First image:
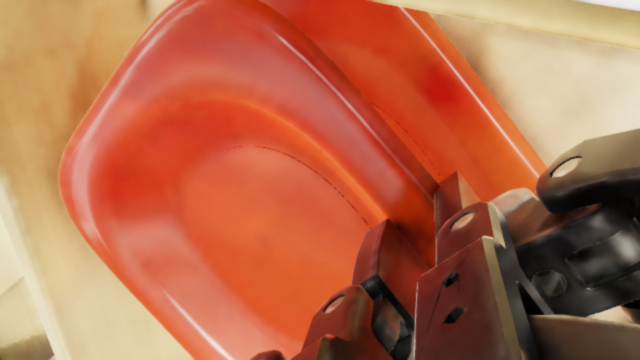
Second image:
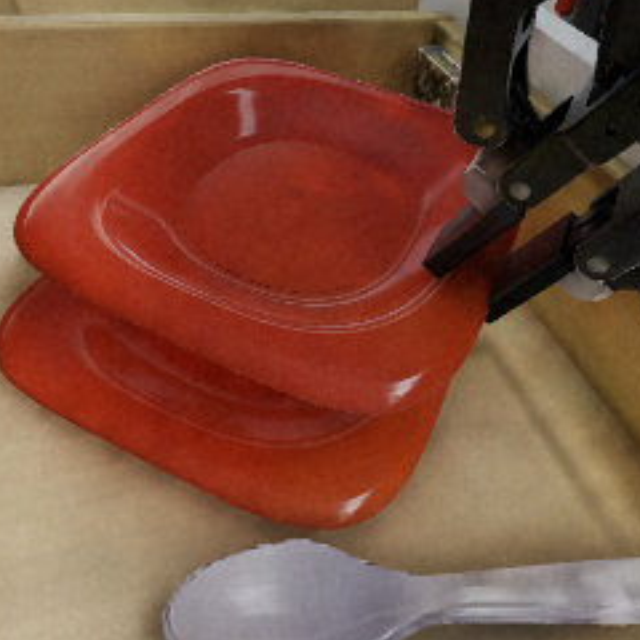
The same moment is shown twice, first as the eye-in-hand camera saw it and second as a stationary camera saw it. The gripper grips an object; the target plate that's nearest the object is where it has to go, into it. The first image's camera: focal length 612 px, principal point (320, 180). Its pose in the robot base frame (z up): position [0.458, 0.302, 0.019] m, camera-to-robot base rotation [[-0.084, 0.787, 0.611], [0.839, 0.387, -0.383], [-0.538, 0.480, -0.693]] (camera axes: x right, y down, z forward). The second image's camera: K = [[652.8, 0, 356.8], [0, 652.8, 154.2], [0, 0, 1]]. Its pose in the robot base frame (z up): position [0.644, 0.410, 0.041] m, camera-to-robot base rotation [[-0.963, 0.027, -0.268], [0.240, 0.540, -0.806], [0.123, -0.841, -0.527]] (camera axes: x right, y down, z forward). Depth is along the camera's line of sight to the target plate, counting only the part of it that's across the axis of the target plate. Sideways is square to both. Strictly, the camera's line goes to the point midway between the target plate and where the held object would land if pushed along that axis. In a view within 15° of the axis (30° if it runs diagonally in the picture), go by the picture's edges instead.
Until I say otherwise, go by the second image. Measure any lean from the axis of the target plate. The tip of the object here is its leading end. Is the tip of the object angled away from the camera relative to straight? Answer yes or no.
yes
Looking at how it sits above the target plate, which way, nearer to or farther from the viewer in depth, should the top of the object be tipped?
Away from the viewer
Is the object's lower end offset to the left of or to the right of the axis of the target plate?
right
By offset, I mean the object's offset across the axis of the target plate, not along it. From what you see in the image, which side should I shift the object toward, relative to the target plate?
The left
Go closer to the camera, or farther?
Farther.
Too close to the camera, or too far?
Too close.
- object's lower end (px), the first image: (284, 251)
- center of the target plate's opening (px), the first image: (335, 209)
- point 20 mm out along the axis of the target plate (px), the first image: (307, 237)
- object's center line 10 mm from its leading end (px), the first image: (268, 270)
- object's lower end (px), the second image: (298, 209)
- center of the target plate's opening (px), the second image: (265, 284)
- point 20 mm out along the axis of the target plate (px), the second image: (268, 245)
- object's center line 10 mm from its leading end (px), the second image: (300, 187)
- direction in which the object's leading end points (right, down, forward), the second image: [-0.10, 0.80, 0.59]
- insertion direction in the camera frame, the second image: [-0.12, 0.84, 0.53]
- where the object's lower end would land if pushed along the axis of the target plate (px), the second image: (291, 287)
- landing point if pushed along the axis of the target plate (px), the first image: (345, 193)
